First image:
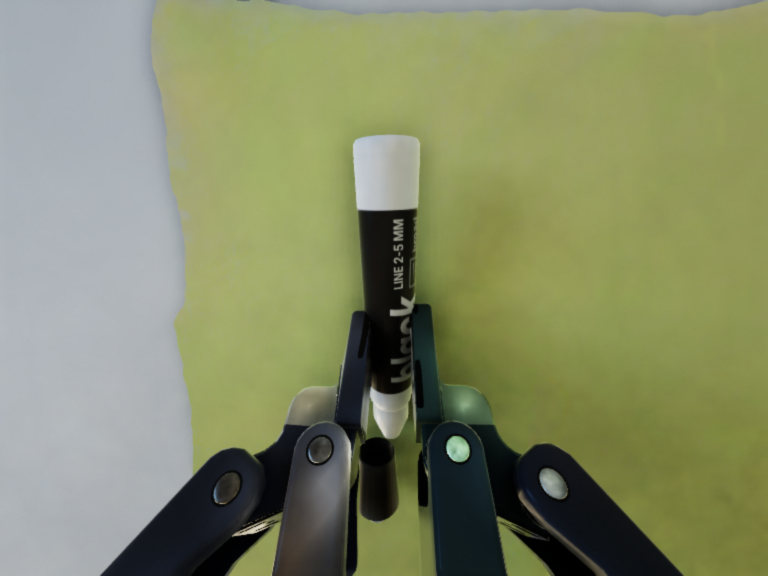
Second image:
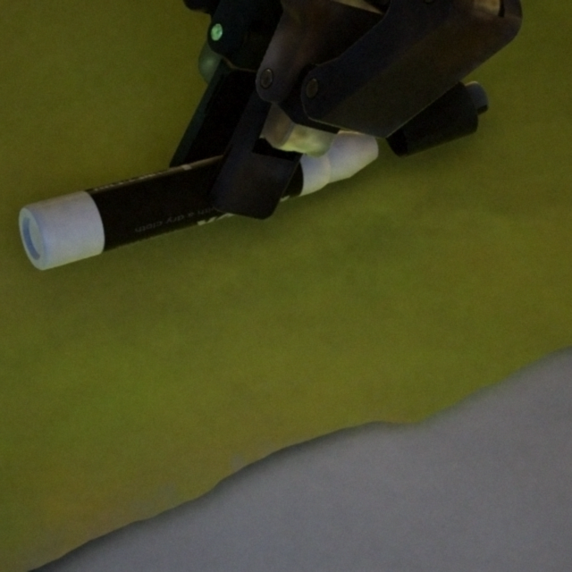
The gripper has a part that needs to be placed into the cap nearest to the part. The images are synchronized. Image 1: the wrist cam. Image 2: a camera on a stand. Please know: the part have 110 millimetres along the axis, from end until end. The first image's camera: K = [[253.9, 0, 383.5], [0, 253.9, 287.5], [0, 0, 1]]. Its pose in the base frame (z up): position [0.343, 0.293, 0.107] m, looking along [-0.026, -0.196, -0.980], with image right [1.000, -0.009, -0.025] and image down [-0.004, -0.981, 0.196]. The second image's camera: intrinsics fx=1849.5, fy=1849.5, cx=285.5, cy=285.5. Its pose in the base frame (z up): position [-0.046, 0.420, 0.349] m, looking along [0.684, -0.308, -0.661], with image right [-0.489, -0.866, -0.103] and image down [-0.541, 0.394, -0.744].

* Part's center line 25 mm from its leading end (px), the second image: (299, 165)
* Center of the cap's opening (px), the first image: (376, 451)
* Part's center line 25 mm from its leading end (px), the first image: (390, 384)
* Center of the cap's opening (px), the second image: (395, 134)
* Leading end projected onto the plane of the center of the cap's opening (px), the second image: (385, 139)
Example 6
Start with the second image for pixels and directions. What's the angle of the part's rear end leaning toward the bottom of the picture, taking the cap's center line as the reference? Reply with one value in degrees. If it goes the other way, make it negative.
-8
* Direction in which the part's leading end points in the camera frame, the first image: [0.02, 0.93, 0.36]
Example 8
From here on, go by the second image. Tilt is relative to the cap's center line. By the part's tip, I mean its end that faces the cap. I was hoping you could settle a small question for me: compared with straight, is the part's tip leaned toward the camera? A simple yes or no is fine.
No
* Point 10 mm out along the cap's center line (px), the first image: (376, 430)
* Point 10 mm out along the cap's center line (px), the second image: (366, 147)
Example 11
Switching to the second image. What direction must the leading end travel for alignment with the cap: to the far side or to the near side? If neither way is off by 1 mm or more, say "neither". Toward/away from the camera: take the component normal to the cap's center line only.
Near side
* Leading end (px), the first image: (391, 430)
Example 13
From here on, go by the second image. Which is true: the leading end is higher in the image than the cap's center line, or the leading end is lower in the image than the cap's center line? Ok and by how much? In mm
0.2 mm lower
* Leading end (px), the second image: (371, 146)
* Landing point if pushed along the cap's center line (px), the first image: (391, 440)
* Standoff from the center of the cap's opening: 5.1 mm
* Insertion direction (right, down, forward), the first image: [0.01, 0.98, 0.18]
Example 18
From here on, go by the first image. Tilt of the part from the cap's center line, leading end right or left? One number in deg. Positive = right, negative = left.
+1
